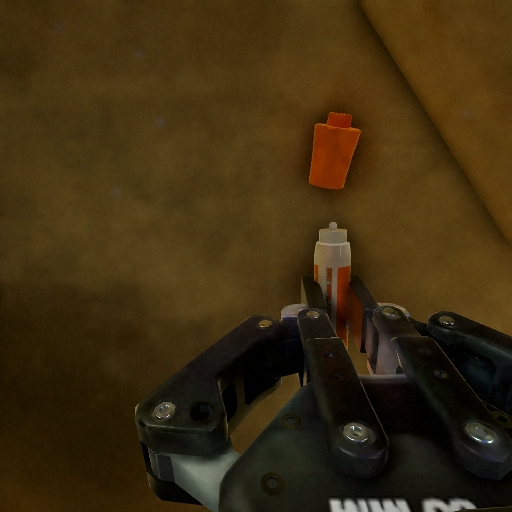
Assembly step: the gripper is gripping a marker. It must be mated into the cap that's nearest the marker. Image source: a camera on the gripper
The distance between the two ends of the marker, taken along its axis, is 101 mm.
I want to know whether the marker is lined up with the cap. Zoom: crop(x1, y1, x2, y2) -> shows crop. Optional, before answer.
crop(260, 160, 420, 320)
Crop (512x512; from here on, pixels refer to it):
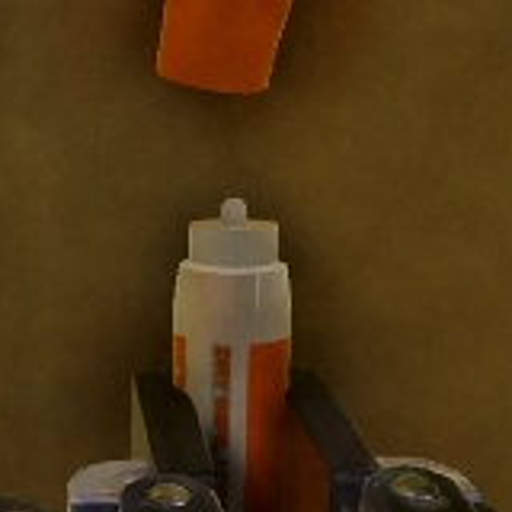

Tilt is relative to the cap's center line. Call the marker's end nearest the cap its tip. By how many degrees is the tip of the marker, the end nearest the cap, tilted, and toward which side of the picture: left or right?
11° to the left

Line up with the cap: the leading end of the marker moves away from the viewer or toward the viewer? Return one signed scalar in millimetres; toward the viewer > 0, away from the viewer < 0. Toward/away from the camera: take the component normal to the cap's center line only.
2.0

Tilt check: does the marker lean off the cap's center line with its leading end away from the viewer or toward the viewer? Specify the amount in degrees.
12° away

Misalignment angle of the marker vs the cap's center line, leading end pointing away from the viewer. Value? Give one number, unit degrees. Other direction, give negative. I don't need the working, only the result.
12

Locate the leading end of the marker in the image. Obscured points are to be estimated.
(234, 197)

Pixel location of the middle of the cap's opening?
(210, 77)

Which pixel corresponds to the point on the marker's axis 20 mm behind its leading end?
(230, 330)

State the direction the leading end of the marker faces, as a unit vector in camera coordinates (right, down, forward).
[-0.03, -0.98, -0.22]

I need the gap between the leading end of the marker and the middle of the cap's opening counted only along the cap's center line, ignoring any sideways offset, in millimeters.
17.2

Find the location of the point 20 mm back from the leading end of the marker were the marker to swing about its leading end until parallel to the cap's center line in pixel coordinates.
(205, 318)

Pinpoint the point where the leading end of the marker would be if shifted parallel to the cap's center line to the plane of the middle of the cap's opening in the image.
(261, 82)

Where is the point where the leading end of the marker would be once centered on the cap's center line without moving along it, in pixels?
(186, 193)
